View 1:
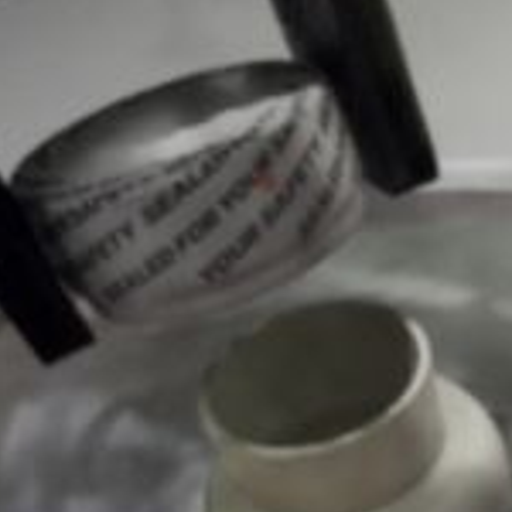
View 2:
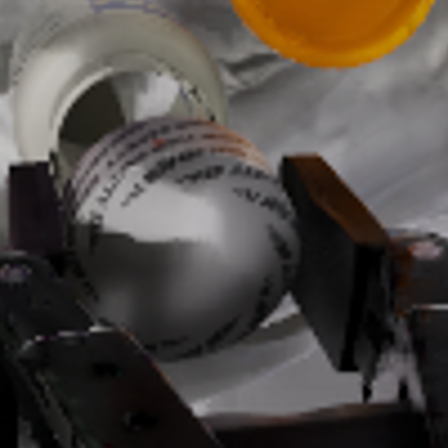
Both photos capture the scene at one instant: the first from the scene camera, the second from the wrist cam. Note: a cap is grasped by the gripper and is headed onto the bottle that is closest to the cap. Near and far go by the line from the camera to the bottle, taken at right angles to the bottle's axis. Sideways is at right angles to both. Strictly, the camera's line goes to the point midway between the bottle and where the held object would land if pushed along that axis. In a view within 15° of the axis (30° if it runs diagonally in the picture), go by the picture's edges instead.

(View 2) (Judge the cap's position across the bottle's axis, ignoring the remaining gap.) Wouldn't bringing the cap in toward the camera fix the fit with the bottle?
Yes
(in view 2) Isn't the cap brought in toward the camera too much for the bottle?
No
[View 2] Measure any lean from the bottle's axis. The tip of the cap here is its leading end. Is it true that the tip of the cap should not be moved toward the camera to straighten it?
Yes
